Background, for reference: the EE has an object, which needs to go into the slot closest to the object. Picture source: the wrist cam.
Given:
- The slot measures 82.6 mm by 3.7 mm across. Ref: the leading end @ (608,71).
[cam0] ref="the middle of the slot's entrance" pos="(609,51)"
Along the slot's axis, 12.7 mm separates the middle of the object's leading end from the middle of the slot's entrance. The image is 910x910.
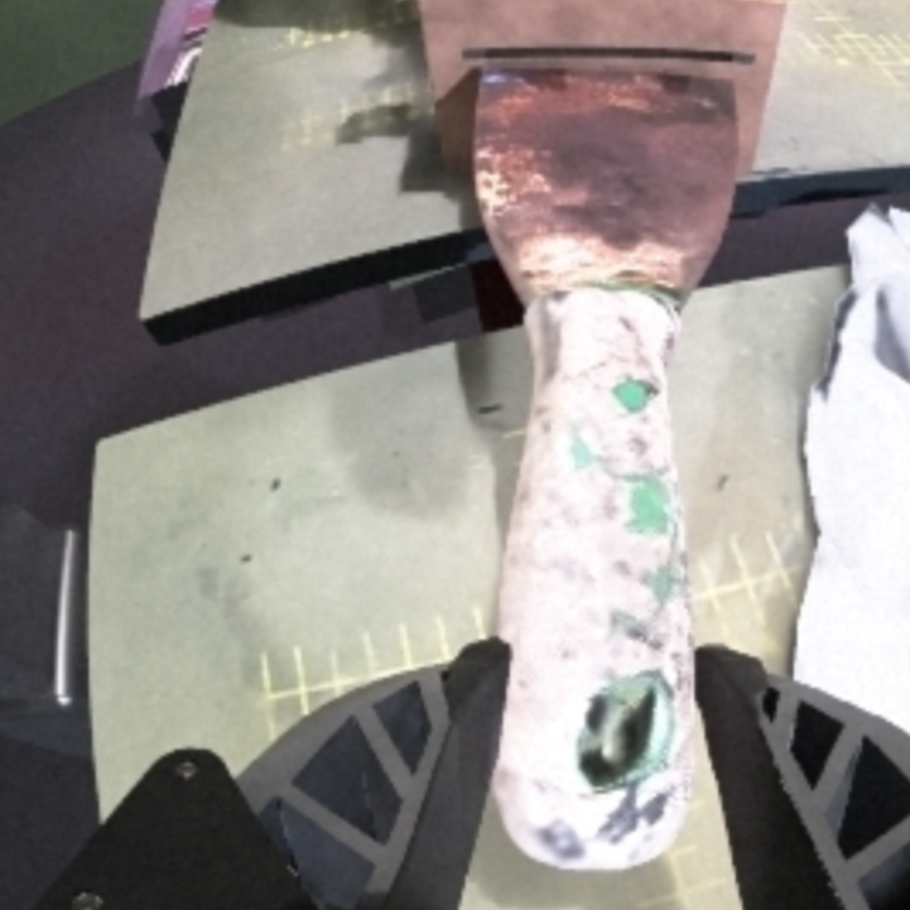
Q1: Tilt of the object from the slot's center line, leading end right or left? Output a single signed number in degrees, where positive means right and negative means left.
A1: +1

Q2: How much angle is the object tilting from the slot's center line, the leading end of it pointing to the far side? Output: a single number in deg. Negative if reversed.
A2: +1

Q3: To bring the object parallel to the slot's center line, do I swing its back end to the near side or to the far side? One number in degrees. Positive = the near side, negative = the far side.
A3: -1

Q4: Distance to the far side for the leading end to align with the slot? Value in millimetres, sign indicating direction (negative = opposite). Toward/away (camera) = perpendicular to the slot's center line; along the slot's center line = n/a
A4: -0.2

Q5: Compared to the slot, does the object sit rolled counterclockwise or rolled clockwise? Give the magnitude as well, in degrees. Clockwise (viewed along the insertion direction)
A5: Clockwise, 1°

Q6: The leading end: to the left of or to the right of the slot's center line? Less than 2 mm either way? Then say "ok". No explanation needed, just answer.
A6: ok

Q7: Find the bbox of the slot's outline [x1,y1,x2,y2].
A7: [484, 49, 733, 61]

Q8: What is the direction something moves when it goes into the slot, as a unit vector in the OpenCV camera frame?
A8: [-0.02, -0.88, 0.47]

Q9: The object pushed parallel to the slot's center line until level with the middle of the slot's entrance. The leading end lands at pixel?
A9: (608,52)
